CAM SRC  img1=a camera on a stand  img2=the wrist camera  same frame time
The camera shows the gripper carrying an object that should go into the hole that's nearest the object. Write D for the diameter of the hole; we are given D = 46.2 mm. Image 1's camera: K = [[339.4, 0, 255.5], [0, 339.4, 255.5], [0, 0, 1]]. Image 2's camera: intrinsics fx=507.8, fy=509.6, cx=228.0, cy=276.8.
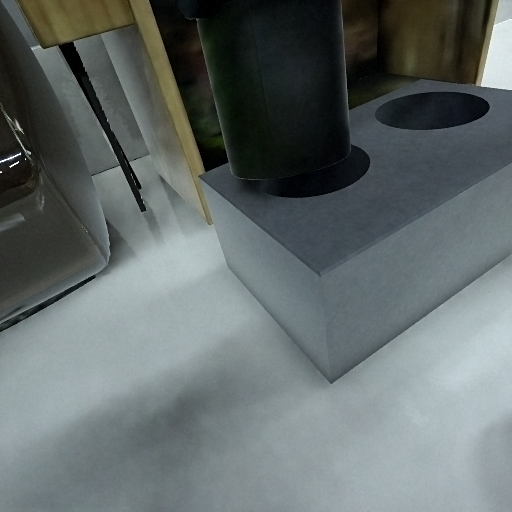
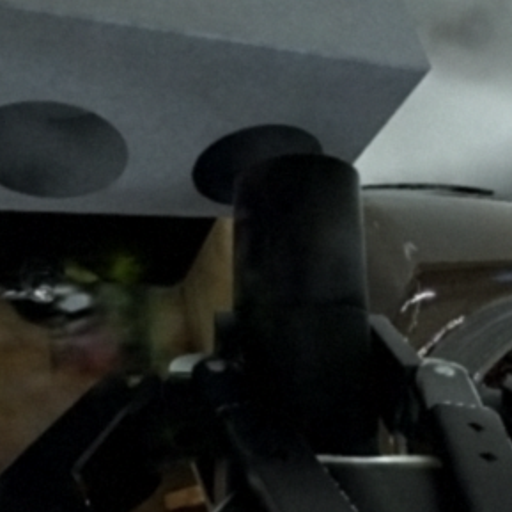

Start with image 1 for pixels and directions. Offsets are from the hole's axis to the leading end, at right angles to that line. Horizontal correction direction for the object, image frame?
right
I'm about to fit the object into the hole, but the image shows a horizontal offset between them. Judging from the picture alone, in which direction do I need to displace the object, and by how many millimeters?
Right, 6.7 mm.
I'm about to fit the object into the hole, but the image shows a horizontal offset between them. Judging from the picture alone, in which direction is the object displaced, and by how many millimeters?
Left, 6.7 mm.
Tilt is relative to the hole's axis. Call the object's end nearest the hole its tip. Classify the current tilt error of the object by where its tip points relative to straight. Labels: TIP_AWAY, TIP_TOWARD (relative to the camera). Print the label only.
TIP_TOWARD
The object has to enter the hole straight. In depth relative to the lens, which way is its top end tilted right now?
Away from the lens
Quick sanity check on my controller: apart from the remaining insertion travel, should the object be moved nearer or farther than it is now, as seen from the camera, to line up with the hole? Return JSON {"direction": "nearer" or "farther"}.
{"direction": "farther"}
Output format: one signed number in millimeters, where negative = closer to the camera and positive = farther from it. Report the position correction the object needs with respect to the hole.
9.8
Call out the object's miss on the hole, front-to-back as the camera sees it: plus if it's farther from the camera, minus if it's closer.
-9.8 mm
